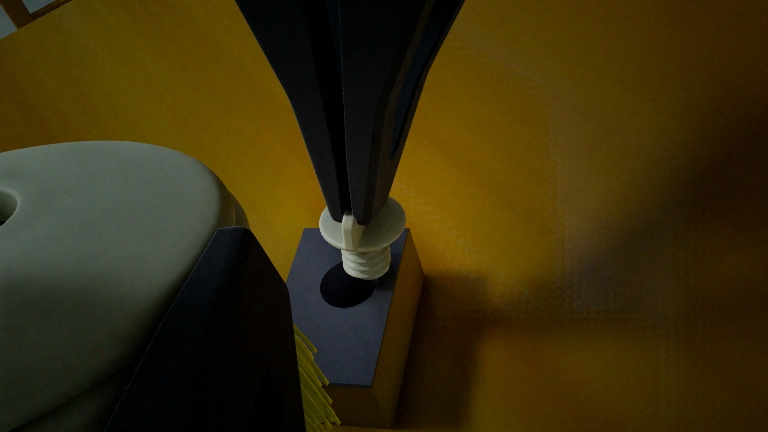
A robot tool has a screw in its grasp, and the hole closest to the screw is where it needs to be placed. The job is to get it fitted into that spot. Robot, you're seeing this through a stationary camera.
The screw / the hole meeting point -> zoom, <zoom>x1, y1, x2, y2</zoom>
<zoom>260, 180, 430, 350</zoom>
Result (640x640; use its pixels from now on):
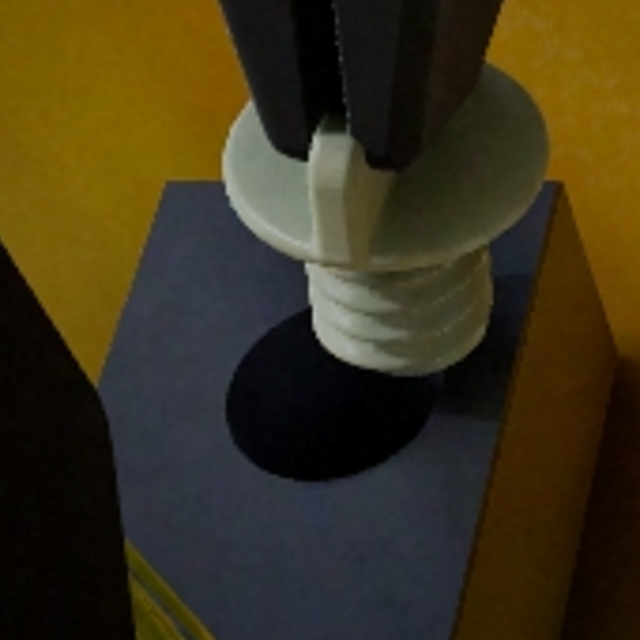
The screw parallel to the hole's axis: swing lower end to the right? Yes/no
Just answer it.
yes
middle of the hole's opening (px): [334, 388]
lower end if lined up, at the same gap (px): [322, 362]
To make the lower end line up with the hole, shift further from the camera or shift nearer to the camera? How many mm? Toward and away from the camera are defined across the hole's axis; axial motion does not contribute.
0.4 mm nearer
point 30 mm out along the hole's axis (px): [198, 81]
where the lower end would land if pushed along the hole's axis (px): [412, 349]
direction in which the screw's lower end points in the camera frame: [0.06, 0.75, 0.66]
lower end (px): [401, 323]
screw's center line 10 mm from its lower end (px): [389, 211]
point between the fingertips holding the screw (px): [372, 133]
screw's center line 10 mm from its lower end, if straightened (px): [362, 225]
